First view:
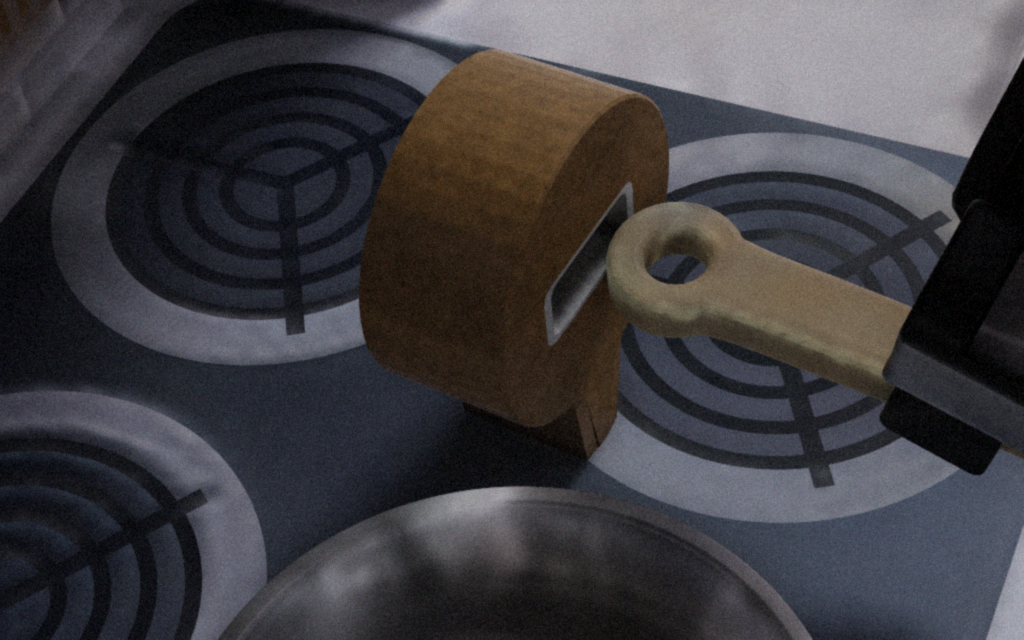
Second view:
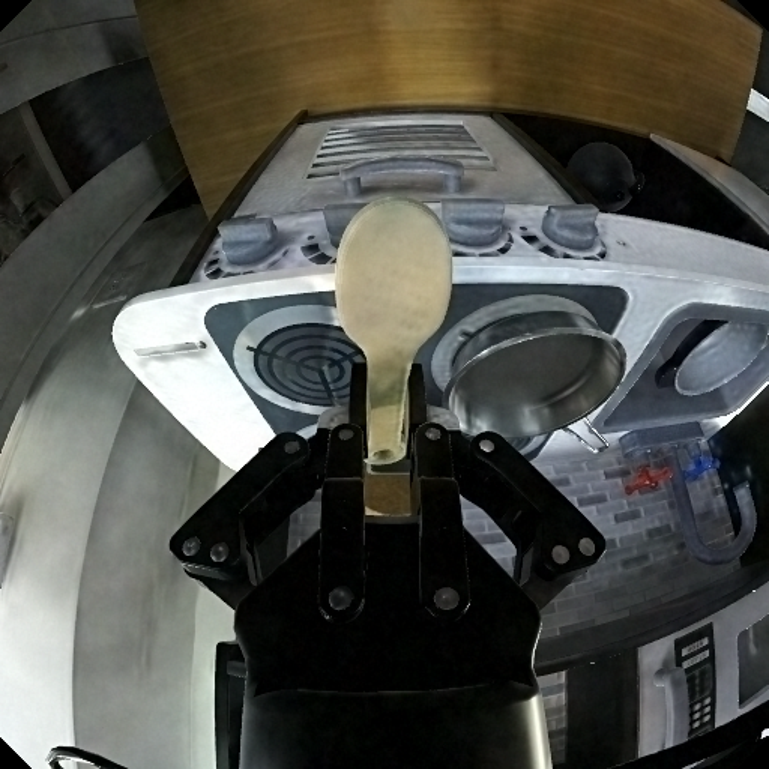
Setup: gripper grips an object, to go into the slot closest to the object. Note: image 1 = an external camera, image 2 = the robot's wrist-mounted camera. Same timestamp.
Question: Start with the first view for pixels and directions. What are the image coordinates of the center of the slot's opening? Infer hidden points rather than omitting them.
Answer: [590, 263]
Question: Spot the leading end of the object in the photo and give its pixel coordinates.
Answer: [615, 244]
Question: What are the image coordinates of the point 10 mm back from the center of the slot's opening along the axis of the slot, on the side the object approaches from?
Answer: [636, 279]
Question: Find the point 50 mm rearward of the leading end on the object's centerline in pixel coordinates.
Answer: [846, 338]
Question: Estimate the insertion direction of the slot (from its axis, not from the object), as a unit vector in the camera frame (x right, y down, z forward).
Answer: [-0.86, -0.33, 0.39]
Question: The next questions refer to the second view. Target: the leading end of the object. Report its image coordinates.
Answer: [382, 458]
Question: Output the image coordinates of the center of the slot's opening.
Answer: [395, 462]
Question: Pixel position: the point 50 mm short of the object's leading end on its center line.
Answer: [385, 413]
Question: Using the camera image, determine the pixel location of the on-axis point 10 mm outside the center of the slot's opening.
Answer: [396, 455]
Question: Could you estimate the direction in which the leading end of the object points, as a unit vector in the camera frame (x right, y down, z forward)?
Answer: [-0.04, 0.62, 0.78]
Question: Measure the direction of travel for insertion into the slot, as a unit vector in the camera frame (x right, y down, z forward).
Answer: [-0.03, 0.57, 0.82]
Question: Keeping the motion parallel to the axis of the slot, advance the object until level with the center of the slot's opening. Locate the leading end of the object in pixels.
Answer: [382, 458]
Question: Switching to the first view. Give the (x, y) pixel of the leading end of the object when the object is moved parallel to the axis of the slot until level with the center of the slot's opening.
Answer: [611, 243]
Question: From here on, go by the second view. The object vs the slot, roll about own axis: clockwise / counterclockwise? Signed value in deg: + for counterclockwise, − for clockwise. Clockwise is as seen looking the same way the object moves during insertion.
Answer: 7
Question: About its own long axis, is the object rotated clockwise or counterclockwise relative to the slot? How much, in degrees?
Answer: Counterclockwise, 7°
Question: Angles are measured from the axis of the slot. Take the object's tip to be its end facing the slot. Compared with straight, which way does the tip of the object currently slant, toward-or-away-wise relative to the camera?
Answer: Toward the camera
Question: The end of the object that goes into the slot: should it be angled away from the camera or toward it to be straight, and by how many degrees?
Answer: Away from the camera, 4°
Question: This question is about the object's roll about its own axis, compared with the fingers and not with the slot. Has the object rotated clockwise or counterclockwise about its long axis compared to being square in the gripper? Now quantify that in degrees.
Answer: Counterclockwise, 7°
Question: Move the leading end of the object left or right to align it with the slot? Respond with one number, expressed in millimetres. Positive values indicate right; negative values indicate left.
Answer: 8.7
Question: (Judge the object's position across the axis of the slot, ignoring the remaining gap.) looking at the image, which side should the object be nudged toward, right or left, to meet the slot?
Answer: right
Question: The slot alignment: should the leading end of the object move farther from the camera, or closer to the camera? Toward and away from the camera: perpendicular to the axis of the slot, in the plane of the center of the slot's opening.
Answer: Closer
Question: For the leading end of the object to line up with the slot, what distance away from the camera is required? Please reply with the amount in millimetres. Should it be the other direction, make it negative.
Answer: -1.3
